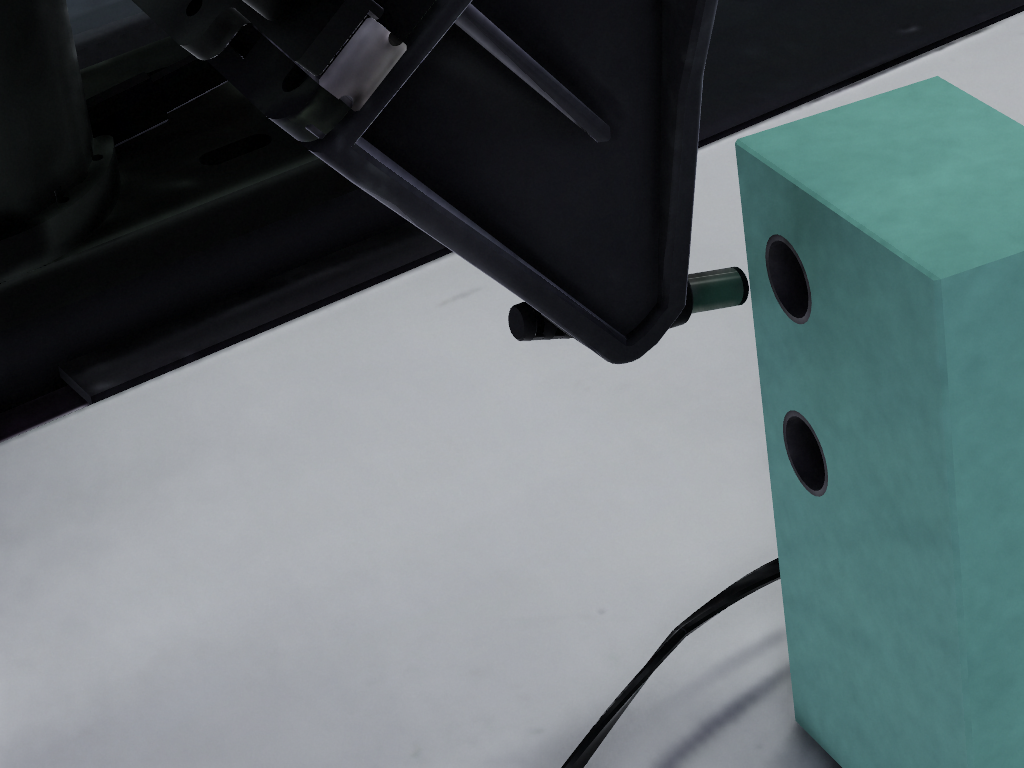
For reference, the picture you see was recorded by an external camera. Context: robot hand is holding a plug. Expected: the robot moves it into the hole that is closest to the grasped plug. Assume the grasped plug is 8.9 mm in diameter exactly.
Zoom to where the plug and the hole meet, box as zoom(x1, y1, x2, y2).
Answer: zoom(680, 160, 870, 350)
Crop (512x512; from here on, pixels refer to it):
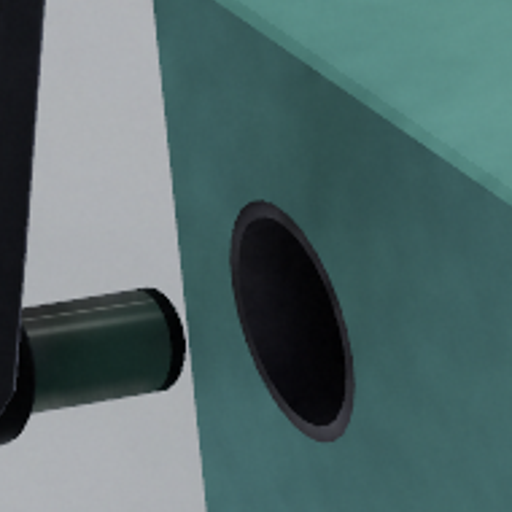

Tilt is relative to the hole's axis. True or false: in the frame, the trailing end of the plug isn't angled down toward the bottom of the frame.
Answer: True

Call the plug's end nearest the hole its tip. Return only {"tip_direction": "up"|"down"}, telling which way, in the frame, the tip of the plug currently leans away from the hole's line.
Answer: {"tip_direction": "down"}

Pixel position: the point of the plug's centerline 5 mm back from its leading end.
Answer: [79, 351]

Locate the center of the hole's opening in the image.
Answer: [291, 321]

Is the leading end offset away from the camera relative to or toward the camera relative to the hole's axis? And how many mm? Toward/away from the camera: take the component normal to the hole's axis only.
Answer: away, 3.6 mm

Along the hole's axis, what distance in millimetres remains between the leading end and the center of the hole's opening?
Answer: 5.8 mm

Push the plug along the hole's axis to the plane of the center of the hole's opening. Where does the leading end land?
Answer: [257, 306]

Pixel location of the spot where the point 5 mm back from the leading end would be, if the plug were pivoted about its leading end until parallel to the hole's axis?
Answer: [75, 366]

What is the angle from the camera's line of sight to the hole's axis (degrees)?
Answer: 67 deg

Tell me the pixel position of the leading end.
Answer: [160, 338]

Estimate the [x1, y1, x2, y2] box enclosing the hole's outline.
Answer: [238, 216, 346, 426]

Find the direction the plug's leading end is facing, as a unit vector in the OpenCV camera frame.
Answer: [0.87, -0.16, 0.46]

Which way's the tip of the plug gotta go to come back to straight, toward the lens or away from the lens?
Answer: Toward

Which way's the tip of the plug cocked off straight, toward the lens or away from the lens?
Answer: Away

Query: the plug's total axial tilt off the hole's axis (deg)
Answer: 13 deg
